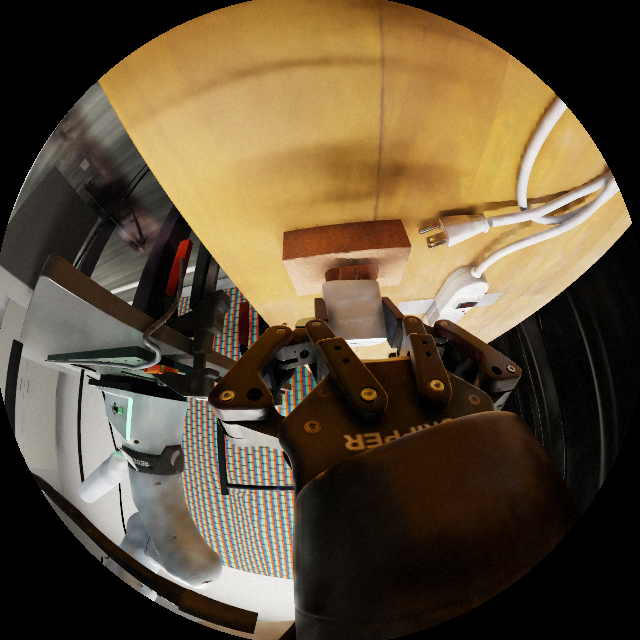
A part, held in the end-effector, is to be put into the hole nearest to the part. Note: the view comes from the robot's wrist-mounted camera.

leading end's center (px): (347, 269)
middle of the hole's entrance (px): (352, 276)
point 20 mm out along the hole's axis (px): (355, 297)
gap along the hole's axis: 0.2 mm
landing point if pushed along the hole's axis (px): (347, 268)

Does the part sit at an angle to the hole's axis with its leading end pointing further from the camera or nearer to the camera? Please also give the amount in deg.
nearer, 6.8°

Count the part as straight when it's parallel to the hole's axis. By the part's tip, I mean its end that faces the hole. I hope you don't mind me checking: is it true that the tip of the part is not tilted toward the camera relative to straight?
No

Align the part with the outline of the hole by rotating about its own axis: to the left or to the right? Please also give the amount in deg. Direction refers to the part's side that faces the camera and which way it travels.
left, 9.2°

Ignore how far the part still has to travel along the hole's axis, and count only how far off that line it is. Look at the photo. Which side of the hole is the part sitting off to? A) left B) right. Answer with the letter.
A

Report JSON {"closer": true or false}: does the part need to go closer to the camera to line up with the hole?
{"closer": false}

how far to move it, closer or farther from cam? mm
farther, 11.2 mm

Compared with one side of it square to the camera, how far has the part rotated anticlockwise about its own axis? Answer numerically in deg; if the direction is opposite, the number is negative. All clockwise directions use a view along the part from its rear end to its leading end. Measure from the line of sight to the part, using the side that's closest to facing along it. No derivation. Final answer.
-12.1
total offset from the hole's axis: 11.6 mm
